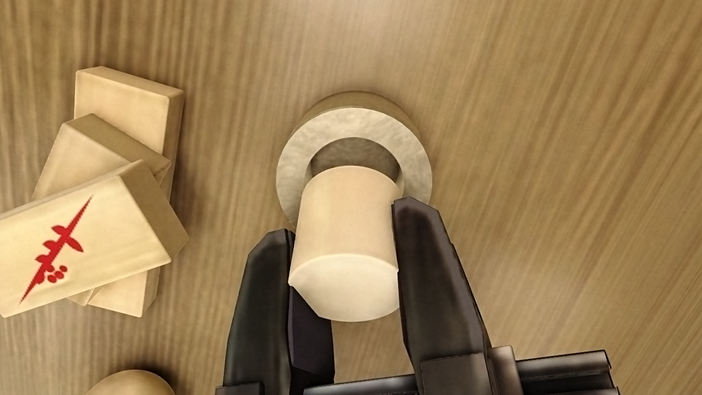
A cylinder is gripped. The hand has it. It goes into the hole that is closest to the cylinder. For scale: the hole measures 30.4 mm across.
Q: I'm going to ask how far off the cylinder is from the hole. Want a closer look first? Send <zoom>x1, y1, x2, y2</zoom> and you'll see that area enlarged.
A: <zoom>230, 100, 460, 330</zoom>
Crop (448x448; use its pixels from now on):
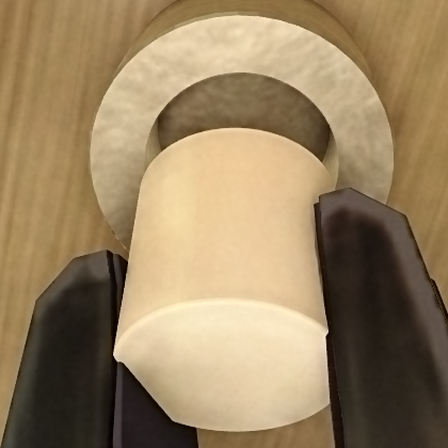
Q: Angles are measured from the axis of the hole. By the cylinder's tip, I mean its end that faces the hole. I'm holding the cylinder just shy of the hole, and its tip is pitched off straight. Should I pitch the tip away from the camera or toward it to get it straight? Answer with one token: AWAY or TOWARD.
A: AWAY
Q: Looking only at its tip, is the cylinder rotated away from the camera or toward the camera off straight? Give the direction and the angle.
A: Toward the camera, 22.0°
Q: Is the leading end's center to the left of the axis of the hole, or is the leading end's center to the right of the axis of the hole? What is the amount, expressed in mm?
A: 0 mm
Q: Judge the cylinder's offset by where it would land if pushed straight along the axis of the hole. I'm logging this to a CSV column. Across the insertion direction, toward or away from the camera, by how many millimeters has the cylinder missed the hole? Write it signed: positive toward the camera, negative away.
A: -2
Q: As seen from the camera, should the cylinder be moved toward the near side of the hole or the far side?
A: near
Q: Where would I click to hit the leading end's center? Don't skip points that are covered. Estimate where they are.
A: (237, 201)
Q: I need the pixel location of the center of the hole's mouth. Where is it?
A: (241, 167)
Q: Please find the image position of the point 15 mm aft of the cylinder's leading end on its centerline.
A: (234, 279)
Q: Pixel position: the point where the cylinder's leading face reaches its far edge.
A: (232, 263)
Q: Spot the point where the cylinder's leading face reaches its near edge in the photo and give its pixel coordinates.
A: (243, 126)
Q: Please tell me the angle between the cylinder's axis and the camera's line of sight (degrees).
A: 45.7
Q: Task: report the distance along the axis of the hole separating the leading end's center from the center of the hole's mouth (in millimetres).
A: 8
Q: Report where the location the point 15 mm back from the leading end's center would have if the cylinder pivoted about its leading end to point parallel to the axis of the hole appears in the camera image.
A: (234, 246)
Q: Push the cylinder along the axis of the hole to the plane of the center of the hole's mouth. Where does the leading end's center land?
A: (239, 179)
